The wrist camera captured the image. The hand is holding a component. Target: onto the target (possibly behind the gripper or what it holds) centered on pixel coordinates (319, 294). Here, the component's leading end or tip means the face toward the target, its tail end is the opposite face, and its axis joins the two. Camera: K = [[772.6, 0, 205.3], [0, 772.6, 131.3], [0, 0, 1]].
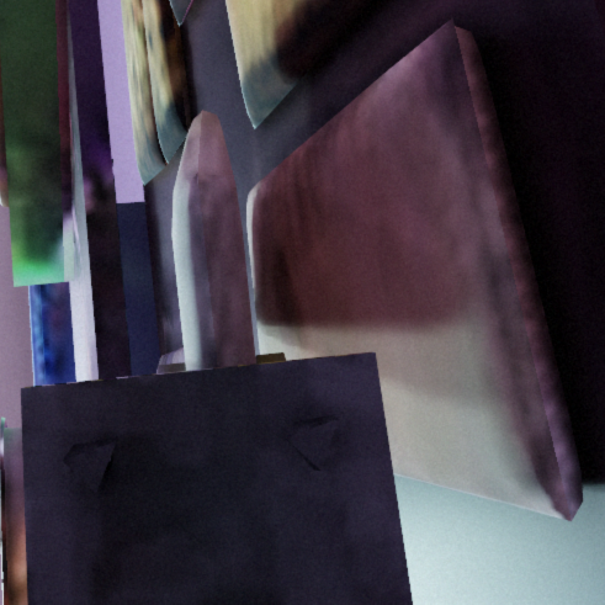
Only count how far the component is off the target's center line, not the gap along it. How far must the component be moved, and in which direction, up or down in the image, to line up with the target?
1 mm down

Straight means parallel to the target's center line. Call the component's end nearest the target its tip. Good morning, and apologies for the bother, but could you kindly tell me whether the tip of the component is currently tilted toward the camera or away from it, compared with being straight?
Toward

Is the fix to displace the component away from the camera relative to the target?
Yes
